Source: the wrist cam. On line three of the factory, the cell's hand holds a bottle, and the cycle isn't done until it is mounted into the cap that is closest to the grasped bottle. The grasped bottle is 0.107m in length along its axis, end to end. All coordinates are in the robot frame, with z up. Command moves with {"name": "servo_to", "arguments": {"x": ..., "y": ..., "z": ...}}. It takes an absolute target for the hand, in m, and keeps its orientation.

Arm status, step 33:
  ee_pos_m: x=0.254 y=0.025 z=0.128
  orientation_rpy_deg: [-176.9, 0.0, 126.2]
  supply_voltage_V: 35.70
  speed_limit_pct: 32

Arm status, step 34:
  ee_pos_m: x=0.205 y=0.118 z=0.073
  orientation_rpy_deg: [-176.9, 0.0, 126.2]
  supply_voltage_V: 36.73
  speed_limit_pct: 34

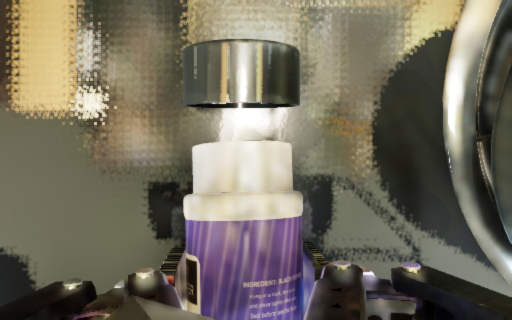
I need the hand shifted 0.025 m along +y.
{"name": "servo_to", "arguments": {"x": 0.205, "y": 0.143, "z": 0.073}}
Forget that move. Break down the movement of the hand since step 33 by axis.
x=-0.049 y=0.093 z=-0.055
